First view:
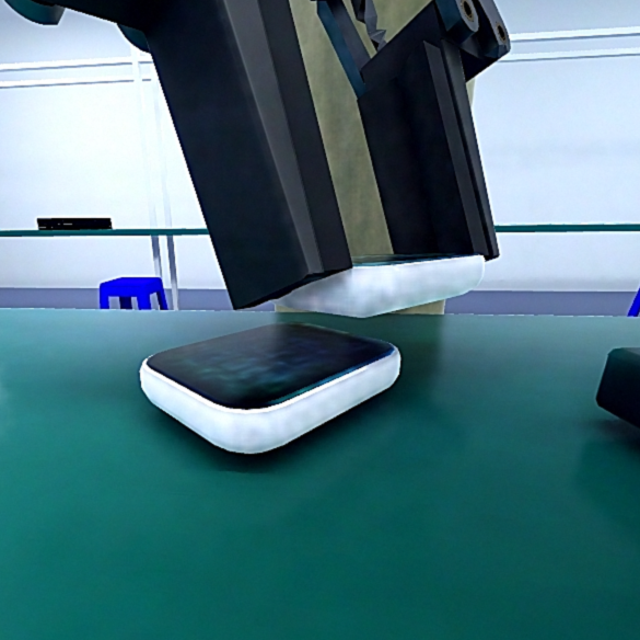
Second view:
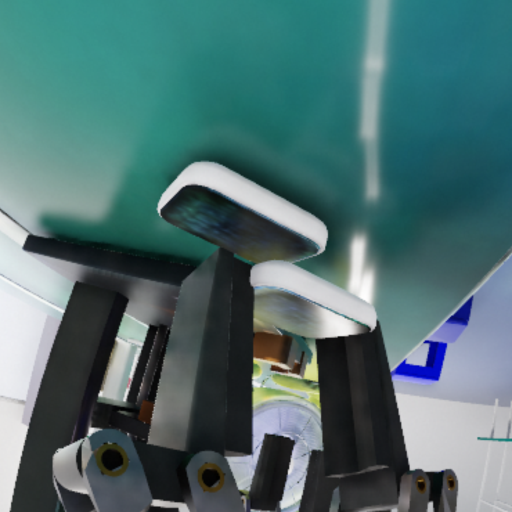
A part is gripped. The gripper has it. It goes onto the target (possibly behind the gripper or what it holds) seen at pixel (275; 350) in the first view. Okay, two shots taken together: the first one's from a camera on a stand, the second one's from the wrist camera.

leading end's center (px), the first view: [369, 303]
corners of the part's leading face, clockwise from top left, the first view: [263, 308], [370, 290], [473, 297], [367, 324]
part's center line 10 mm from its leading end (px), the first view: [369, 260]
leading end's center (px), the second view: [299, 287]
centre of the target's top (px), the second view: [236, 233]
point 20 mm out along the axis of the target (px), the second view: [217, 295]
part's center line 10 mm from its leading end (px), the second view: [294, 315]
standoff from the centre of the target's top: 0.0062 m
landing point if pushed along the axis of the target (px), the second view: [303, 270]
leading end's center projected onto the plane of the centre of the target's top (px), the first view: [367, 328]
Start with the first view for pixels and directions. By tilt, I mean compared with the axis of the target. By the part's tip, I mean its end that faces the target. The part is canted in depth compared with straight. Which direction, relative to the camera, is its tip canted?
Toward the camera
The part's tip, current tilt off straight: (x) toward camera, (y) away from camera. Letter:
x
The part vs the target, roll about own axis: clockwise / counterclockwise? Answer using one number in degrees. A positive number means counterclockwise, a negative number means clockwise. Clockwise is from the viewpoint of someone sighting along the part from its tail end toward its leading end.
-5
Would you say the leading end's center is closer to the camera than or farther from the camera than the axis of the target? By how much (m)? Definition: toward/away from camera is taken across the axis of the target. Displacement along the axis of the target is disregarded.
farther, 0.0199 m
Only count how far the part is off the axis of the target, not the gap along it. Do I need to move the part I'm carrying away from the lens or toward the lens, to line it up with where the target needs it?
I need to move it toward the lens.
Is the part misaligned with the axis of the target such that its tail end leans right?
no
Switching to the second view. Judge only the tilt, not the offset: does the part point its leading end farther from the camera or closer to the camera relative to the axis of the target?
farther
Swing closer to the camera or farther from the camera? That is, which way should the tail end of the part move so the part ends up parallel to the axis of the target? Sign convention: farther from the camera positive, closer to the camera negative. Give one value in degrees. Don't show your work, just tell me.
3
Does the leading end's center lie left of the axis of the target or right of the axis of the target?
right
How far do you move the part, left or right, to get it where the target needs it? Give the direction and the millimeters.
23.8 mm left
